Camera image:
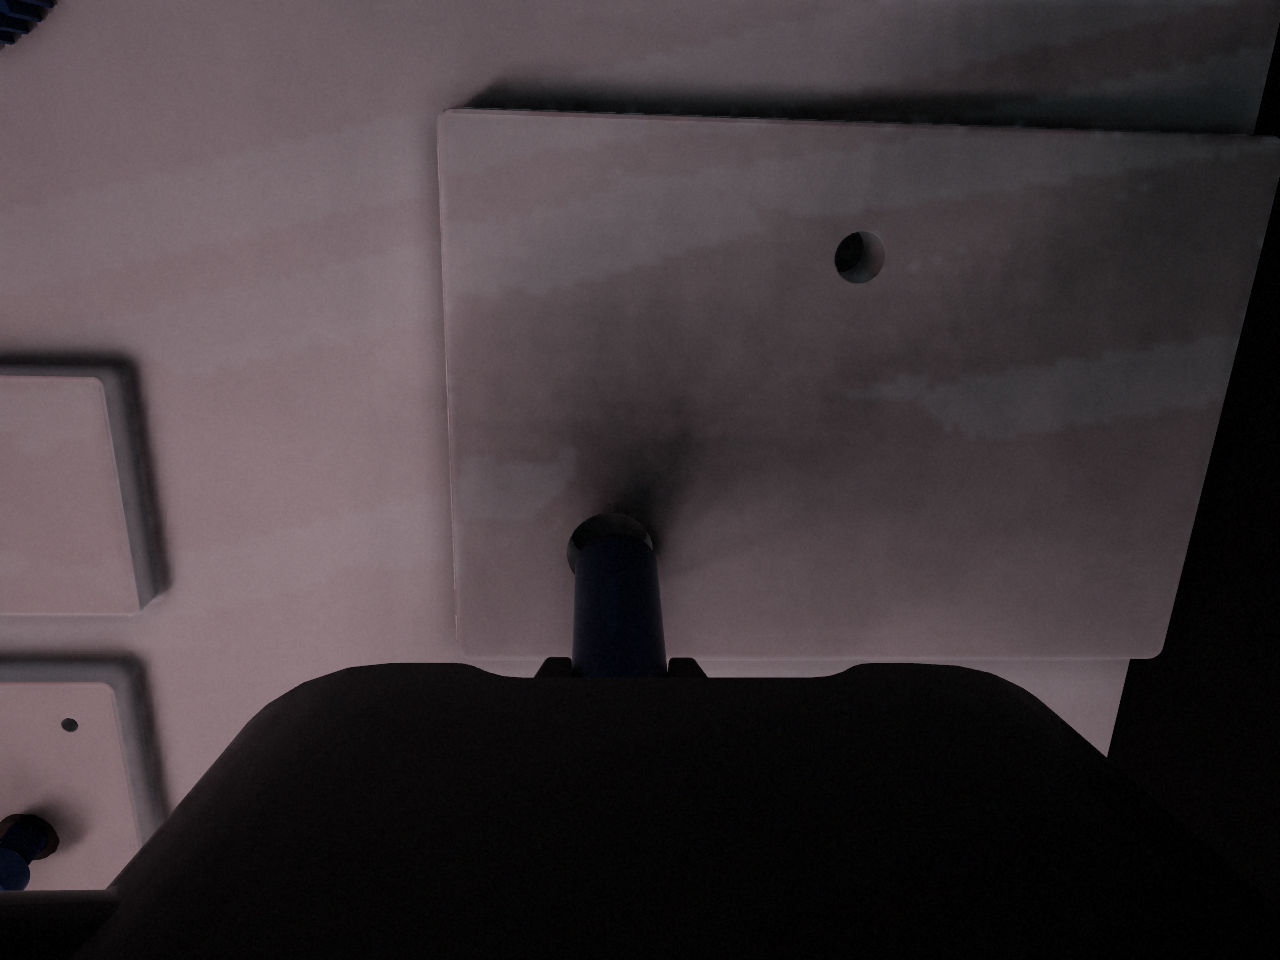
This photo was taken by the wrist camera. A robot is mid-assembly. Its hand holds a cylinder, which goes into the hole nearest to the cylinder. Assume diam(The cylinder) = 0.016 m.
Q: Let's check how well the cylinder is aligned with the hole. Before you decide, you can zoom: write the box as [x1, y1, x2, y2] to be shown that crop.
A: [500, 500, 750, 750]
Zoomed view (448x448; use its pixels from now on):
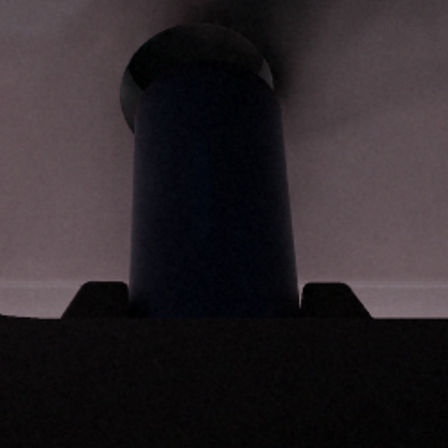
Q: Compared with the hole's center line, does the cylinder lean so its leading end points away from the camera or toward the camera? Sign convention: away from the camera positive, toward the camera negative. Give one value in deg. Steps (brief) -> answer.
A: If it were straight, the cylinder would be seen about 25° from end-on
It's seen about 35° from end-on
Its tail end leans 35 - 25 = 10° away from the camera, so its leading end points toward the camera
Answer: -10
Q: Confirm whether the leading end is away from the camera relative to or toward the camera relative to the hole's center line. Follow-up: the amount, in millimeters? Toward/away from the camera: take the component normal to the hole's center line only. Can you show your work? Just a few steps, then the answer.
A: Leading end at [208, 118], hole at [197, 94]
Gap along the axis ≈ 3.0 mm
Pushed straight in, it lands at [207, 107]
Its miss has a component of 13.5 px away from the camera
Scale that way ≈ 8.24 px/mm
Offset = 13.5 / 8.24 = 1.6 mm
Answer: Away, 1.6 mm
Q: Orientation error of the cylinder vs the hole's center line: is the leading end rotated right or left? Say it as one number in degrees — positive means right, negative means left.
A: 1
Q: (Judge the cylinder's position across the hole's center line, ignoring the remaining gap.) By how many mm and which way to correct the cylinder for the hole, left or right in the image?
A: 1.0 mm left
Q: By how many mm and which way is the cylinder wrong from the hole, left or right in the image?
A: 1.0 mm right
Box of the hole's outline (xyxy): [121, 23, 273, 162]
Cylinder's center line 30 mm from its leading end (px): [213, 301]
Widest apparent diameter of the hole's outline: 152 px
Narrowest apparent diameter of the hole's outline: 138 px
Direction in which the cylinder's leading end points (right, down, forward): [-0.04, -0.49, 0.87]
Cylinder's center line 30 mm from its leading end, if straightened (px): [217, 256]
